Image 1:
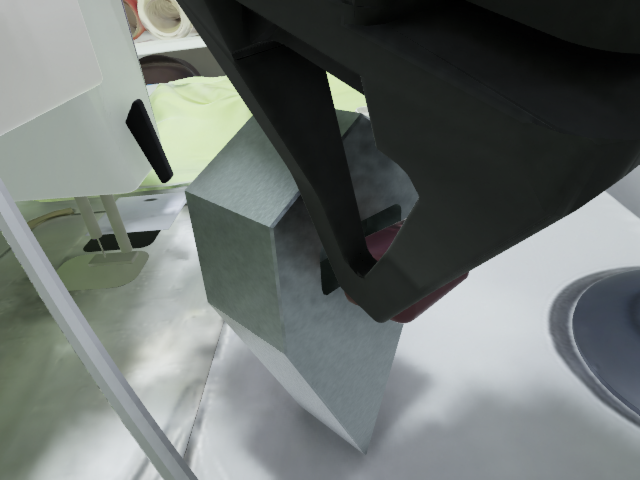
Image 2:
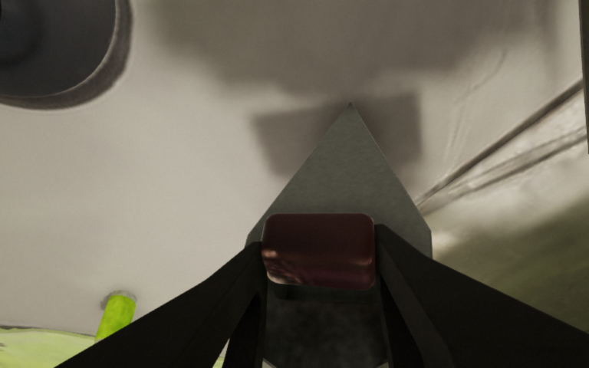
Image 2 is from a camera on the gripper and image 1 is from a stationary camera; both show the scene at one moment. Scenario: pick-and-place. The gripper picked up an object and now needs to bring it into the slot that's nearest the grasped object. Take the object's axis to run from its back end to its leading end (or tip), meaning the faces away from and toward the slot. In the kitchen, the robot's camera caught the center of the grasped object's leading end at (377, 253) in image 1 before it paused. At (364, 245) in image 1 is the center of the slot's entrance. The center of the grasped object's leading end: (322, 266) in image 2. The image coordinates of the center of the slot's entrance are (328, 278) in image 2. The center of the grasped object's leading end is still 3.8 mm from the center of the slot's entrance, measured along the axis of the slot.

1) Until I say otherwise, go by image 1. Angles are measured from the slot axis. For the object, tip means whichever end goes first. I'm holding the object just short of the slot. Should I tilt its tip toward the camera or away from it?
Toward the camera.
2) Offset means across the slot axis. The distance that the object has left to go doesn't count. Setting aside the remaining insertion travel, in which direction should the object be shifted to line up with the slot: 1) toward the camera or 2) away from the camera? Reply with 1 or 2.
1
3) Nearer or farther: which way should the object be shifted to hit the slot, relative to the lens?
Nearer
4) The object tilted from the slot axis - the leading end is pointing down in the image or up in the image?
Down
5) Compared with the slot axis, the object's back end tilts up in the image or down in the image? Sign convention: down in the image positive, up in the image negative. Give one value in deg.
-7
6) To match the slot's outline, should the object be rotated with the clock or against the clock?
against
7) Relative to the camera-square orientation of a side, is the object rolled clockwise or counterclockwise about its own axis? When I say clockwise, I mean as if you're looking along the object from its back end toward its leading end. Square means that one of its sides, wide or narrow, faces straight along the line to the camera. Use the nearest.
Counterclockwise
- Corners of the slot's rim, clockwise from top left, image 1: (318, 243), (401, 198), (400, 247), (322, 298)
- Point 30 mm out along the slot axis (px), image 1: (464, 284)
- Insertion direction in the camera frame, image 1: [-0.72, -0.30, 0.63]
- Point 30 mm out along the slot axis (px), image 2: (306, 217)
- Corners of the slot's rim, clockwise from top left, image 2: (280, 256), (385, 255), (383, 303), (270, 301)
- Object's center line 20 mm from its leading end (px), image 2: (308, 237)
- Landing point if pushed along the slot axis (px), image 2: (325, 273)
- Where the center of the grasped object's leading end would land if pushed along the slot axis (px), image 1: (367, 249)
